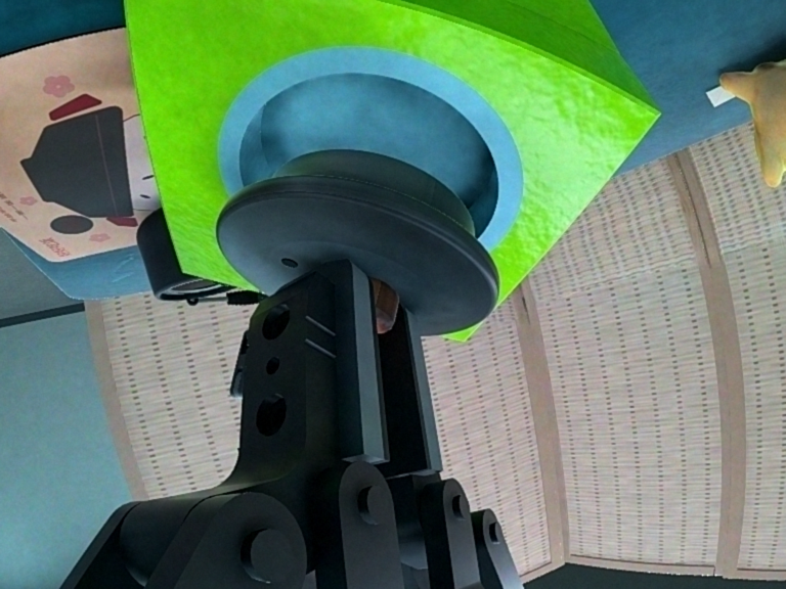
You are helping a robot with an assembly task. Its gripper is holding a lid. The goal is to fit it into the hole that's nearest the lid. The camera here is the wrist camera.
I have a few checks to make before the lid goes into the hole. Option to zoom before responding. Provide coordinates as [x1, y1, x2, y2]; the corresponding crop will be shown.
[140, 0, 620, 480]
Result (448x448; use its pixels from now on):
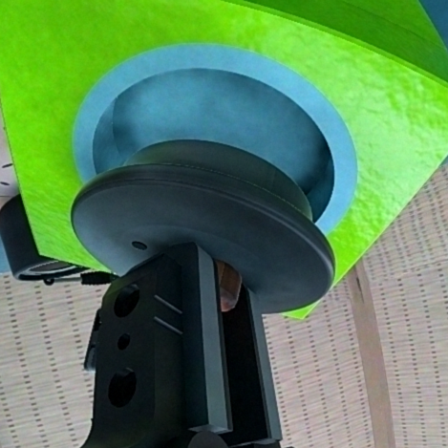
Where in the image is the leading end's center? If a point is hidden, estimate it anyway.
[212, 208]
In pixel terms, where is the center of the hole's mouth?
[208, 180]
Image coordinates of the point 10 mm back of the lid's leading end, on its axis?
[202, 243]
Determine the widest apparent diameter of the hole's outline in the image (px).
246 px
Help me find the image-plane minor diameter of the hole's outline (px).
181 px
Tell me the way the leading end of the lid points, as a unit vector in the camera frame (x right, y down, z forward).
[0.21, -0.89, 0.40]
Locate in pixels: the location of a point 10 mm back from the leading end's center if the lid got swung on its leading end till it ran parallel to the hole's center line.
[205, 239]
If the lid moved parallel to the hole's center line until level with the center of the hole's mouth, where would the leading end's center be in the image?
[217, 189]
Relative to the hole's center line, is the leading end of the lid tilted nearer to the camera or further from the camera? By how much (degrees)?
nearer, 10°
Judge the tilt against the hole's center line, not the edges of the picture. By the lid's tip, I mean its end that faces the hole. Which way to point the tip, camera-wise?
Away from the camera.
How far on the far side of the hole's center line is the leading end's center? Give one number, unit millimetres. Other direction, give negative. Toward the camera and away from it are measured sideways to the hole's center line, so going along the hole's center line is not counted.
2.4
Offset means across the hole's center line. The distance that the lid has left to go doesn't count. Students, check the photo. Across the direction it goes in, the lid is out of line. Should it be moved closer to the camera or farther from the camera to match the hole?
Closer
